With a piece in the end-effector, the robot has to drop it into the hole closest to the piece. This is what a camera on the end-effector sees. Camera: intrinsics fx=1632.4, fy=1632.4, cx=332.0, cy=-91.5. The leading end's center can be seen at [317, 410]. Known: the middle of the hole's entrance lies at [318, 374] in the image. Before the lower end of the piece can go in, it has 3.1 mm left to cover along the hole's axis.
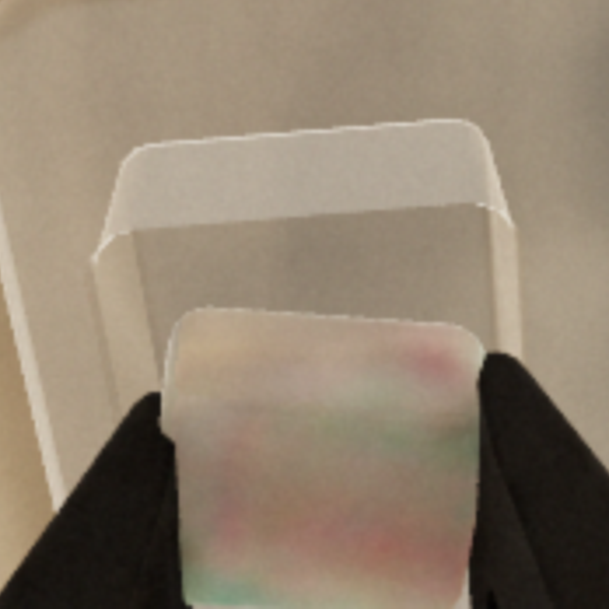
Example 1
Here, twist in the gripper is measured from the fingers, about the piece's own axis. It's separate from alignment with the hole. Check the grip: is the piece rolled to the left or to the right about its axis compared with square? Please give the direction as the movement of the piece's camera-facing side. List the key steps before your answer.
Across its leading end, its midline runs from [168, 400] to [465, 420]
Square in the fingers, that would run from [168, 412] to [466, 407]
So it's rolled about 6° to the right
Final answer: right
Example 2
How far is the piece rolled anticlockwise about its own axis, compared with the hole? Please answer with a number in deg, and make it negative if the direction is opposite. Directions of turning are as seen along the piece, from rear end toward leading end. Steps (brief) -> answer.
Across its leading end, its midline runs from [168, 400] to [465, 420]
Matched to the hole, that would run from [169, 421] to [466, 399]
So it's rolled about 10° clockwise
Final answer: -10
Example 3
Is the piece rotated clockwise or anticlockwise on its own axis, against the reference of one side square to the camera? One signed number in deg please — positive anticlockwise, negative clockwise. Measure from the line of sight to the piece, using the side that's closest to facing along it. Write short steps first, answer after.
Across its leading end, its midline runs from [168, 400] to [465, 420]
Square to the camera, that would run from [168, 411] to [466, 408]
So it's rolled about 6° clockwise
Final answer: -6
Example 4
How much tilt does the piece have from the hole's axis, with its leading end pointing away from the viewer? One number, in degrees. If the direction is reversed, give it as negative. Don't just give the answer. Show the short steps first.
If it were straight, the piece would be seen about 44° from end-on
It's seen about 42° from end-on
Its rear end leans 44 - 42 = 2° toward the viewer, so its leading end points away from the viewer
Final answer: 2
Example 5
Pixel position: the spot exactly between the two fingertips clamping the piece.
[327, 440]
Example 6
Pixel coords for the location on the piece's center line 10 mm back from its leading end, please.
[318, 520]
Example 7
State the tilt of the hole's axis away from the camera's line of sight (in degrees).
43
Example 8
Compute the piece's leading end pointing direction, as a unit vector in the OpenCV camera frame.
[-0.01, -0.42, 0.91]
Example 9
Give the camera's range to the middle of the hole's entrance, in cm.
12.0 cm
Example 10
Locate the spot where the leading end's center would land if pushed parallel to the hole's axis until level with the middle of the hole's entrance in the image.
[317, 378]
